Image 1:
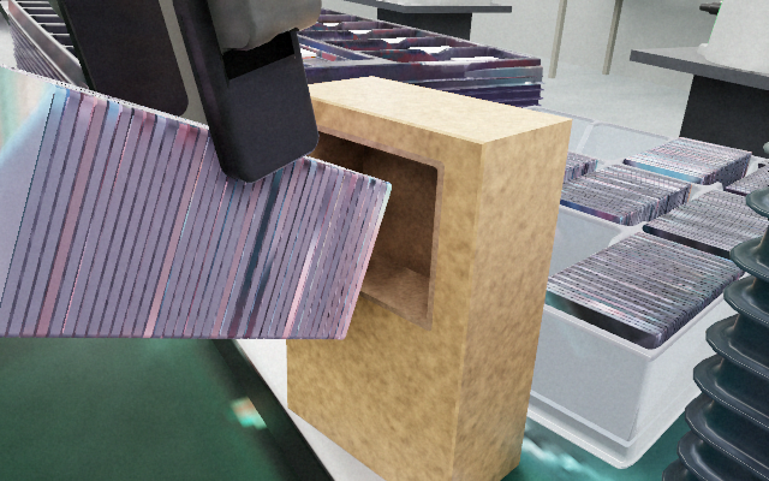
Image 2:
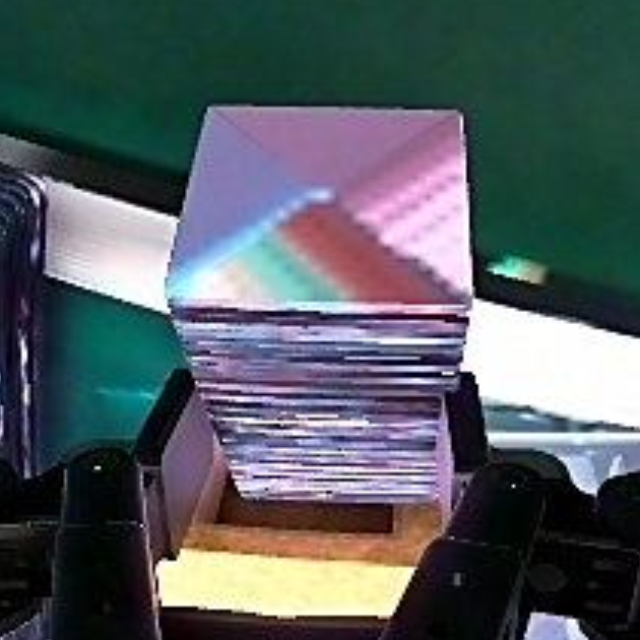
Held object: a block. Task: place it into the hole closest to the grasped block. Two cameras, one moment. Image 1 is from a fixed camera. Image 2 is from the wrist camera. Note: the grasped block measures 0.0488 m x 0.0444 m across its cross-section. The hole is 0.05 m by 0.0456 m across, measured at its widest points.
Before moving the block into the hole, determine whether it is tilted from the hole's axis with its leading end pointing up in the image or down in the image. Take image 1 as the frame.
down
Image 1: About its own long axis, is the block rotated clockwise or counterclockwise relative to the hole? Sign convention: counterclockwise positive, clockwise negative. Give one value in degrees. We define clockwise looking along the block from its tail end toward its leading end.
+1
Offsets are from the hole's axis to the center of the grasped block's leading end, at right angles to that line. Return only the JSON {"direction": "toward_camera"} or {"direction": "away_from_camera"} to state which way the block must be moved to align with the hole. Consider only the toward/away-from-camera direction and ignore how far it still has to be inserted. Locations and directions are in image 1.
{"direction": "toward_camera"}
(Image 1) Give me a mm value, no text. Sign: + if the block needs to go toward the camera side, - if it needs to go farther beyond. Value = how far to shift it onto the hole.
11.8
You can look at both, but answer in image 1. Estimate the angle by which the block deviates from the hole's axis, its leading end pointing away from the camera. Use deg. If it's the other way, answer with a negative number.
+11
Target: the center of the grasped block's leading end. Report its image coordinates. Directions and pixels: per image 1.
[310, 237]
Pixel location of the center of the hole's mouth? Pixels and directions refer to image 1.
[366, 222]
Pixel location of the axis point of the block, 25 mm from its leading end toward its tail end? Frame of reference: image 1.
[241, 225]
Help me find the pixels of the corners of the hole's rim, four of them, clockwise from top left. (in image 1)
[310, 128], [438, 167], [426, 324], [311, 265]
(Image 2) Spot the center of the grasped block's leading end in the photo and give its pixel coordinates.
[341, 422]
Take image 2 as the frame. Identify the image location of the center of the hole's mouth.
[299, 465]
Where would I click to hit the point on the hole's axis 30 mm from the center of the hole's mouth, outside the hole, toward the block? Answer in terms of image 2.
[294, 378]
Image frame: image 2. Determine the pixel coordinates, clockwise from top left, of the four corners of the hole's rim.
[222, 405], [396, 414], [393, 535], [189, 521]
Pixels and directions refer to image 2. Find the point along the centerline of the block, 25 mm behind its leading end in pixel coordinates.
[337, 375]
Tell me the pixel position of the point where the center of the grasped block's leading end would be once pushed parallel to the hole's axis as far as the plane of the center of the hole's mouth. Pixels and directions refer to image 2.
[342, 455]
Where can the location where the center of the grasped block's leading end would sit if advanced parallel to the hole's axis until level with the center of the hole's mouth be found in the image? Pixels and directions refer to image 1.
[341, 227]
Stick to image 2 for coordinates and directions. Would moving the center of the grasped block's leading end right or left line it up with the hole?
left
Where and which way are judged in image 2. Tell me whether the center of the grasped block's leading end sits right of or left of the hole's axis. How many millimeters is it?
11.4 mm right
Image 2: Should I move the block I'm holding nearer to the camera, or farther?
I should move it nearer.
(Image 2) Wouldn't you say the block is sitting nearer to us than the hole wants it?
No
